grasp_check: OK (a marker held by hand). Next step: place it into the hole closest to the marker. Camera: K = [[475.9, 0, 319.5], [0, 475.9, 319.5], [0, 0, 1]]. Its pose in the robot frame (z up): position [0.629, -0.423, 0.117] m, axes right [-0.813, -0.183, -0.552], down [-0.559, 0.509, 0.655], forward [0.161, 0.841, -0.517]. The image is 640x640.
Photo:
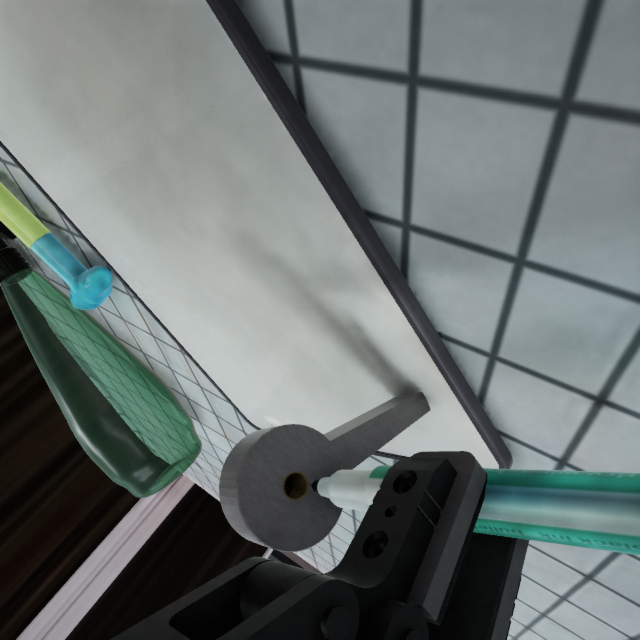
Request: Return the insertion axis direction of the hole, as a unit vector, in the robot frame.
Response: [0.38, 0.93, 0.00]
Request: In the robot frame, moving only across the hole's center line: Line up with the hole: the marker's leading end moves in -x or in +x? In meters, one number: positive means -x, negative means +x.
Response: -0.004
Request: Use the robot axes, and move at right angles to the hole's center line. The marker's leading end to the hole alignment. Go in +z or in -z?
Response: +z
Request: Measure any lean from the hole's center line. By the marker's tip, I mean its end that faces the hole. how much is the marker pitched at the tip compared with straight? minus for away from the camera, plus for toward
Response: +11°
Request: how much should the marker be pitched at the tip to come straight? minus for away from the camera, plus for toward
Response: -11°
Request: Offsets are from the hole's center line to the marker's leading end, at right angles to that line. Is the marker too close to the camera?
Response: No.
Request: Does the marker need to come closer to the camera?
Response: Yes.
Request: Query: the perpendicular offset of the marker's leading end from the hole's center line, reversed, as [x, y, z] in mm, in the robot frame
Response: [4.0, -1.6, 3.4]
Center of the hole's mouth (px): (295, 485)
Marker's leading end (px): (311, 485)
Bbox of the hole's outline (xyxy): [284, 473, 306, 498]
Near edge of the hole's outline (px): (284, 485)
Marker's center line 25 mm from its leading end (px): (360, 489)
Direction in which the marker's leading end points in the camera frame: [-0.63, 0.21, 0.75]
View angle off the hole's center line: 26°
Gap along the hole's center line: 0.002 m
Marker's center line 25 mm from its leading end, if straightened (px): (348, 488)
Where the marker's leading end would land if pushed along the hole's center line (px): (309, 485)
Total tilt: 11°
